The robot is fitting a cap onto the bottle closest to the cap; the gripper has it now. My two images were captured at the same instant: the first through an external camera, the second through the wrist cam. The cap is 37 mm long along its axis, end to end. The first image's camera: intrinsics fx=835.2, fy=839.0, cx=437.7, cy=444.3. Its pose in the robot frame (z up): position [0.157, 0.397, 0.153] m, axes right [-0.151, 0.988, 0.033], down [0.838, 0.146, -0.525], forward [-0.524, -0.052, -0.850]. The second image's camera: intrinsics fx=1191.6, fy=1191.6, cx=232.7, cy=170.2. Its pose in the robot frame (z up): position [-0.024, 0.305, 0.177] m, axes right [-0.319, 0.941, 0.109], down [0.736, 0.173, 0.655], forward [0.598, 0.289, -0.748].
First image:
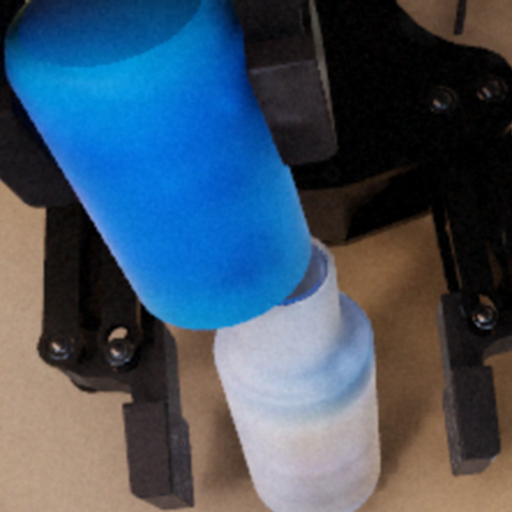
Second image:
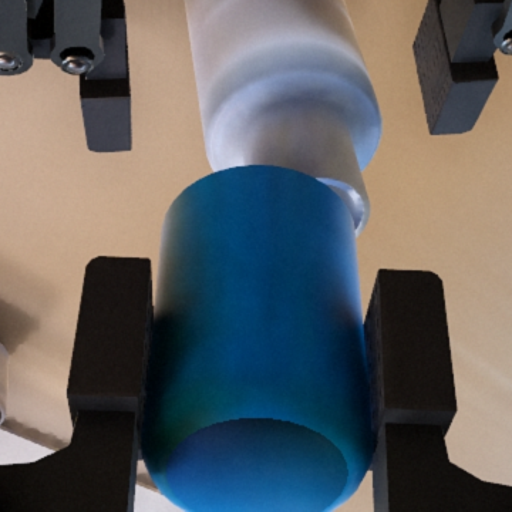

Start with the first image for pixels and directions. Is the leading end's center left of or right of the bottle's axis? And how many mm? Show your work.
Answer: Leading end at (223, 258), bottle at (281, 269)
Gap along the axis ≈ 3.4 mm
Pushed straight on, it lands at (227, 275)
Its miss has a component of 53.9 px left
Scale that way ≈ 6.86 px/mm
Offset = 53.9 / 6.86 = 7.9 mm
=> left, 7.9 mm
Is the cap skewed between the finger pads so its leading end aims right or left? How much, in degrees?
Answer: 0 deg
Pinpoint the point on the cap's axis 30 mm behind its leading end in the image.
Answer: (139, 71)
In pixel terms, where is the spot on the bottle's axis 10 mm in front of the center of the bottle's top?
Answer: (271, 218)
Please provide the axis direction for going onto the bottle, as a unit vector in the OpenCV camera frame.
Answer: [-0.03, 0.53, 0.85]
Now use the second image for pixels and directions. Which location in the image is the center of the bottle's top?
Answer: (312, 216)
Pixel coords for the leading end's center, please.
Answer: (258, 239)
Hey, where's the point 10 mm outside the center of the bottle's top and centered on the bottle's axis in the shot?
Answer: (324, 269)
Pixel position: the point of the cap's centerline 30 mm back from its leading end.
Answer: (257, 420)
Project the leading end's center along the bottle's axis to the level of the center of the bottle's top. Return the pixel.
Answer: (255, 221)
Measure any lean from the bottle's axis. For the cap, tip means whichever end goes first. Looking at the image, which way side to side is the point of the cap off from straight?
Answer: Right
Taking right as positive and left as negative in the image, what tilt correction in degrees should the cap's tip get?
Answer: -7°
